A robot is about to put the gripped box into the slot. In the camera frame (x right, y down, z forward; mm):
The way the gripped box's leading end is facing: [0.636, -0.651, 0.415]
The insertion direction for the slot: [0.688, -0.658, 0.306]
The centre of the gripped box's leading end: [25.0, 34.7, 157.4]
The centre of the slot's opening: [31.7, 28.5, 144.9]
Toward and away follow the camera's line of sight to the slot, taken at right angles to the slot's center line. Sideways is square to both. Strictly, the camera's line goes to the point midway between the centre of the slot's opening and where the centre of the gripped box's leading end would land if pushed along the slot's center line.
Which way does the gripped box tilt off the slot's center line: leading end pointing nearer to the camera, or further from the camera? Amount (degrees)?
Further, 6°
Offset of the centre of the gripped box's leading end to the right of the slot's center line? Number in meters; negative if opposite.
-0.0044
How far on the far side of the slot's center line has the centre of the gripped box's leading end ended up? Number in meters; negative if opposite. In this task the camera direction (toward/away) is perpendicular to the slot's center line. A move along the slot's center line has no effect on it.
0.0141
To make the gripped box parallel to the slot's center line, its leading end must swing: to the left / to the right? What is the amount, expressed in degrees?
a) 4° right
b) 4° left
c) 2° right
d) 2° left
a
